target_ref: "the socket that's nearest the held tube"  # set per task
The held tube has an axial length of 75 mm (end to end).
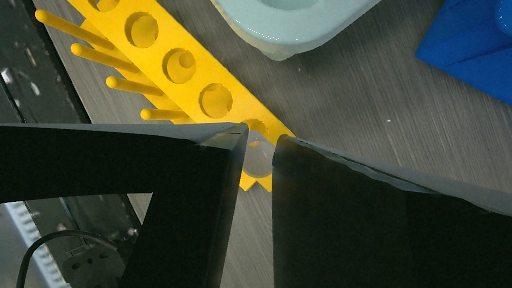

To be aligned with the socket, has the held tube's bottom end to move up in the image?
Yes
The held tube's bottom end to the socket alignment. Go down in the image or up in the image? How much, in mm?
1.7 mm up
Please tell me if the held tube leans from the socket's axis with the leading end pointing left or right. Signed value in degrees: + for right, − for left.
-5
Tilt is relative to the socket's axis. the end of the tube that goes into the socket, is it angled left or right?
left
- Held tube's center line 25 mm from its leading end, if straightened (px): [249, 143]
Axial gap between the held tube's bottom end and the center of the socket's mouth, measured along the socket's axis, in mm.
Can't tell exactly from nearly end-on: probably 0 to 8 mm. A side view would help.
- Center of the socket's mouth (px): [251, 135]
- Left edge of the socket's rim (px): [235, 135]
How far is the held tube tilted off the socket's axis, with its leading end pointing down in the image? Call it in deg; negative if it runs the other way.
1
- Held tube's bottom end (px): [252, 139]
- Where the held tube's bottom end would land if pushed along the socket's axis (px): [253, 138]
